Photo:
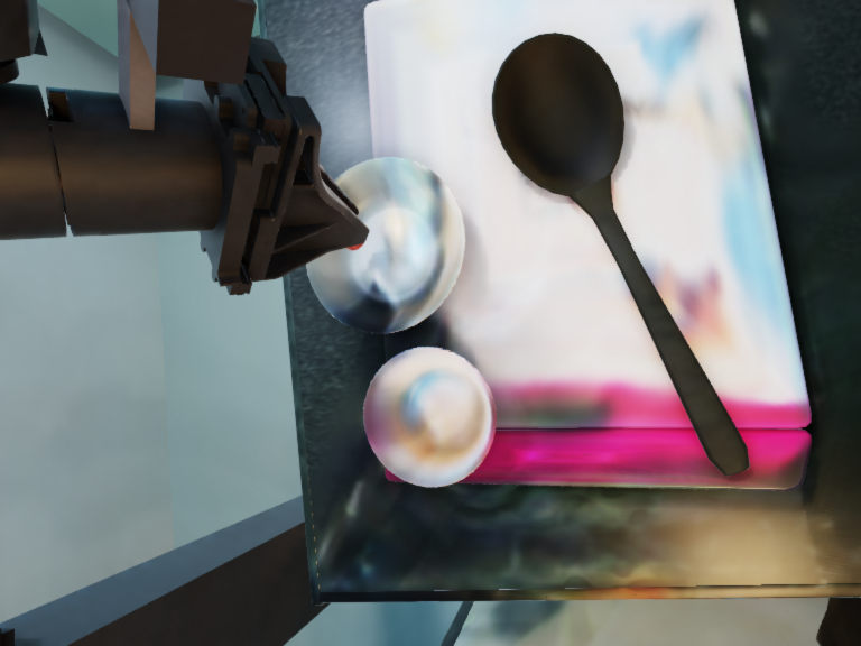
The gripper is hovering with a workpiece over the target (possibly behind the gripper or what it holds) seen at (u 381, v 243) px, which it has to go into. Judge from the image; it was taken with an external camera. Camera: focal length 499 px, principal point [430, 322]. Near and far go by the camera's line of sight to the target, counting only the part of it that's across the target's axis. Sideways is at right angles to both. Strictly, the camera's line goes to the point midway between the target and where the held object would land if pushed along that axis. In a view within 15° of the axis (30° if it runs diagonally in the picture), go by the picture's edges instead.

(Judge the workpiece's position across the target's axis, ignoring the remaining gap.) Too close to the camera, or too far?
Too far.
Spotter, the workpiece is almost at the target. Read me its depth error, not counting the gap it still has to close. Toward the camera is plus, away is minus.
-18.7 mm
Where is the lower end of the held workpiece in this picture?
[354, 235]
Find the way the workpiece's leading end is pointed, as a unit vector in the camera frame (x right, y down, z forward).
[0.37, 0.06, 0.93]
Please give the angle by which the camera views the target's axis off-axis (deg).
27°
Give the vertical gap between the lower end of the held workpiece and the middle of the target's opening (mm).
3.1 mm
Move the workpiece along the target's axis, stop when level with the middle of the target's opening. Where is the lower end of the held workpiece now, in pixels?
[356, 236]
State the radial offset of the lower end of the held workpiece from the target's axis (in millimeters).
19.3 mm
